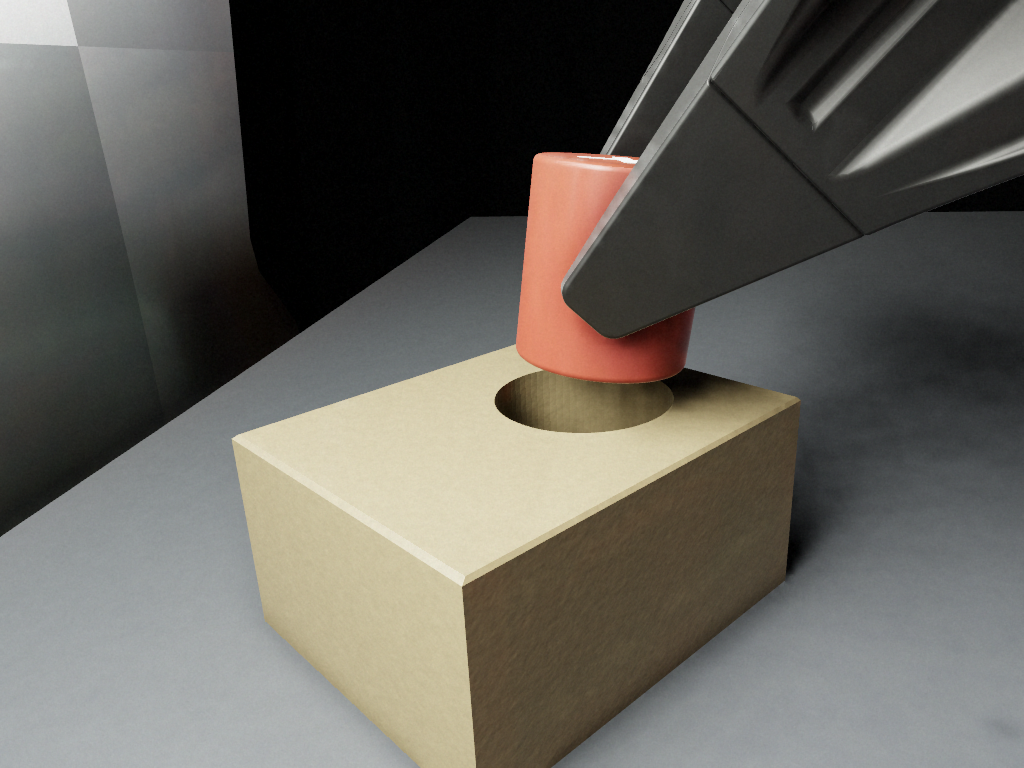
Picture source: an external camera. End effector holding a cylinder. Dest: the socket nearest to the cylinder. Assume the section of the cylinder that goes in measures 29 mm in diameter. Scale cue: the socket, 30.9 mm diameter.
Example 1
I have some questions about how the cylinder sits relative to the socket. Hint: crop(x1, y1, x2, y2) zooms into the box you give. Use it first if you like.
crop(310, 10, 780, 480)
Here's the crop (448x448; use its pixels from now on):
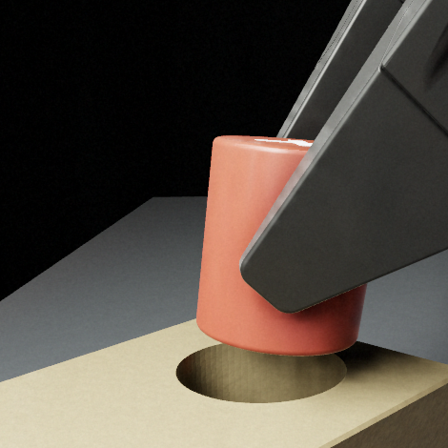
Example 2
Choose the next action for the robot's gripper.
Tilt the cylinder's upper end 7° left and 2° to the near side, pivoting on its leading end. Shift the cylinder 2.9 mm left and 0.9 mm to the far side. Then push it straight in.
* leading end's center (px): (276, 331)
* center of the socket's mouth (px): (260, 368)
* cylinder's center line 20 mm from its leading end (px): (289, 217)
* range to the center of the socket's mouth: 14.0 cm
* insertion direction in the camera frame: [0.04, 0.94, 0.35]
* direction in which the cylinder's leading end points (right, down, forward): [-0.07, 0.94, 0.32]
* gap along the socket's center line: 7.3 mm
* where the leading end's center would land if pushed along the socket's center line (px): (276, 369)
